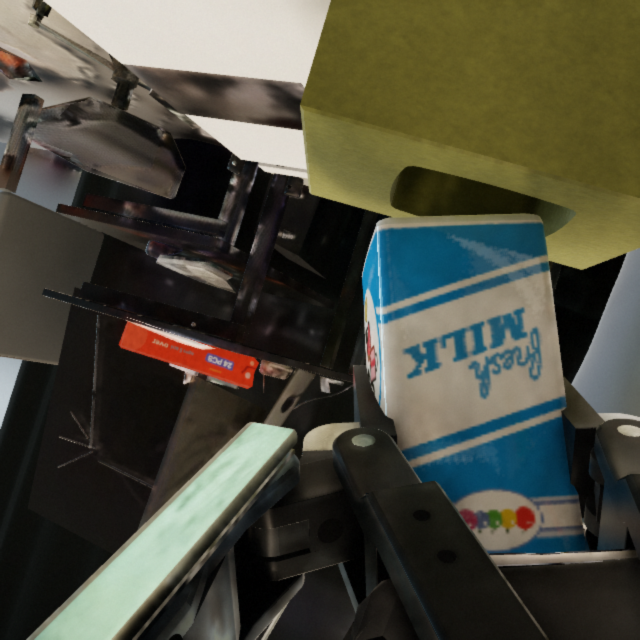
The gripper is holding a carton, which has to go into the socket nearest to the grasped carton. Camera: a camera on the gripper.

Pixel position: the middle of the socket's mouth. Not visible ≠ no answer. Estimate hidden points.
(473, 209)
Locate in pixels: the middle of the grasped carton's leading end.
(442, 243)
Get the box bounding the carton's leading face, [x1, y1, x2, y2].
[361, 209, 544, 271]
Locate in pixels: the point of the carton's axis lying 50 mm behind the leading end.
(461, 443)
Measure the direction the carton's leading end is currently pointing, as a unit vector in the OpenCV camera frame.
[-0.04, -0.97, 0.25]
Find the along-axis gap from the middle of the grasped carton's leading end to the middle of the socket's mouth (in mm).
10.4 mm
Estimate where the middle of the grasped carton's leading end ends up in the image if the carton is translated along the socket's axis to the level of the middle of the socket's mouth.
(453, 204)
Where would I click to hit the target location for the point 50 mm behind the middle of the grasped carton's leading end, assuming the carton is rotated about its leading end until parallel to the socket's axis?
(389, 435)
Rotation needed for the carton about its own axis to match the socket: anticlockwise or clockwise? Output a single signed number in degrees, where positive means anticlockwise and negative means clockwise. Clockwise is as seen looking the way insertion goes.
0
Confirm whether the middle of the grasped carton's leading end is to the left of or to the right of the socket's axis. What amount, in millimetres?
left, 5.0 mm
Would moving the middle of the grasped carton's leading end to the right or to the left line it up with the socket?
right
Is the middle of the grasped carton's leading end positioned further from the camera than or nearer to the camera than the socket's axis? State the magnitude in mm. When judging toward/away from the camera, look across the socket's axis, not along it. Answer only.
further, 0.3 mm
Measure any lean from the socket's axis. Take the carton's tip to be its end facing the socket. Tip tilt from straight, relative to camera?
8° away from the camera.
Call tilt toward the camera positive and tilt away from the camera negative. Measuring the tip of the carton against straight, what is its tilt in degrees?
-8°
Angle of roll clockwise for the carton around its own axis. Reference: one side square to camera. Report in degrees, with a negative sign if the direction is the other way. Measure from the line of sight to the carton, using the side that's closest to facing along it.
+13
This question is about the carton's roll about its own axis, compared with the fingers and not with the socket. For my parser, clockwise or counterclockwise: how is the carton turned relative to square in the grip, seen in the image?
clockwise
